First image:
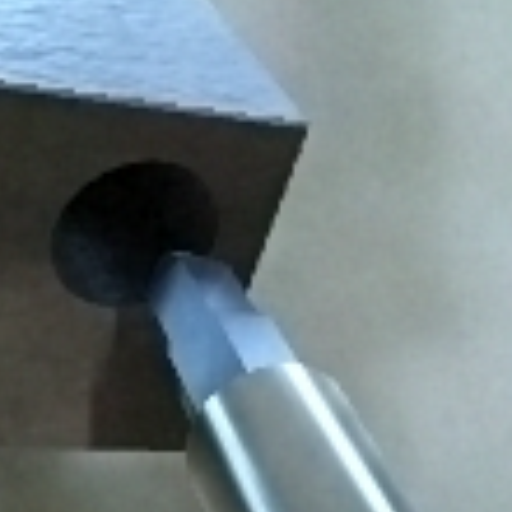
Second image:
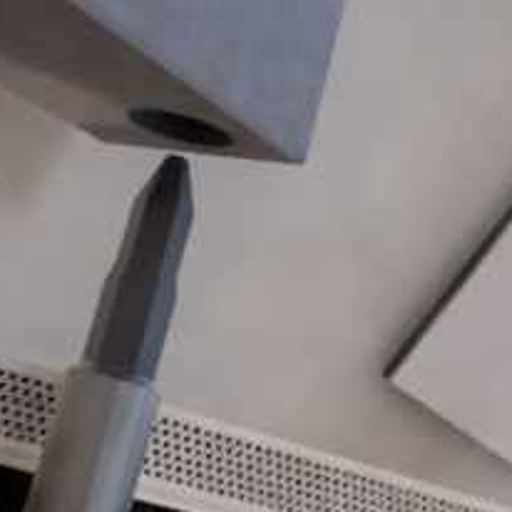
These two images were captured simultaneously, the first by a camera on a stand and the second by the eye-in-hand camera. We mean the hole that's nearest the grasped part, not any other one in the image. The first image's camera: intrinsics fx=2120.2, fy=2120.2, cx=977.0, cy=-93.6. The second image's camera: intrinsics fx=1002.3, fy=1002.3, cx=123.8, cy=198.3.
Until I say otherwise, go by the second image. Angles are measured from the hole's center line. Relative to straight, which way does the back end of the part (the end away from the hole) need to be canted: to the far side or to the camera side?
Far side
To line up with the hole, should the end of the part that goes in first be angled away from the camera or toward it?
toward
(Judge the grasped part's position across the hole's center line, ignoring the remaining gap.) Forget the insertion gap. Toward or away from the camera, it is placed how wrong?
Too far away from the camera
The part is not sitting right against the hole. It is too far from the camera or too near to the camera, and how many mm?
Too far from the camera, by 1.9 mm.
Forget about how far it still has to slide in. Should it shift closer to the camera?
Yes
